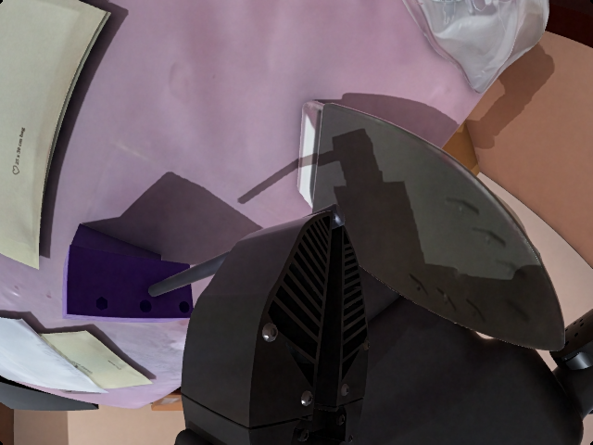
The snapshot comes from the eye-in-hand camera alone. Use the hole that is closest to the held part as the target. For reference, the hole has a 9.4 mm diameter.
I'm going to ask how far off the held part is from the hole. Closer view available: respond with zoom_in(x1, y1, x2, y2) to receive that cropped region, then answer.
zoom_in(90, 240, 190, 340)
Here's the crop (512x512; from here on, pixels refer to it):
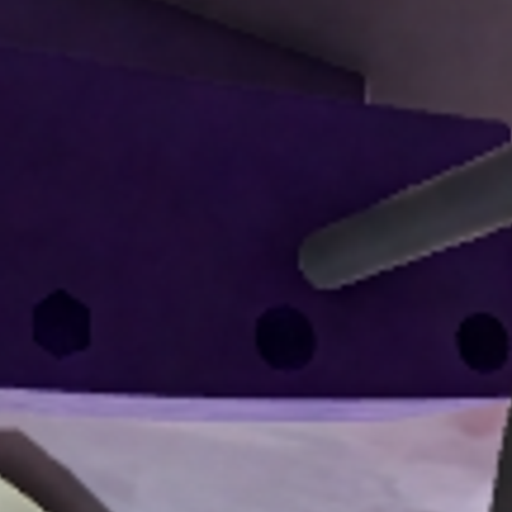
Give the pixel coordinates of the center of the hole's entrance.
(285, 338)
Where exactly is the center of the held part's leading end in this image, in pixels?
(321, 260)
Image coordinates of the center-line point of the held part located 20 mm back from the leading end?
(384, 235)
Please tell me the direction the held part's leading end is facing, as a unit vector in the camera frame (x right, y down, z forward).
[-0.81, 0.36, 0.47]
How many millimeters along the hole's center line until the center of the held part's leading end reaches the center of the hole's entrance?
8.9 mm
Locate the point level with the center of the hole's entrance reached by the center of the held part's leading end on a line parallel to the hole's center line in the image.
(298, 270)
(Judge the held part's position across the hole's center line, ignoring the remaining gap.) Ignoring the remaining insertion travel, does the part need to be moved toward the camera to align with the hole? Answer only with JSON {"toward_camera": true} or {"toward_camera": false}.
{"toward_camera": true}
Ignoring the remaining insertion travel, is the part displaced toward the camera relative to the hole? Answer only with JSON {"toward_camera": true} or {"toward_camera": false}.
{"toward_camera": false}
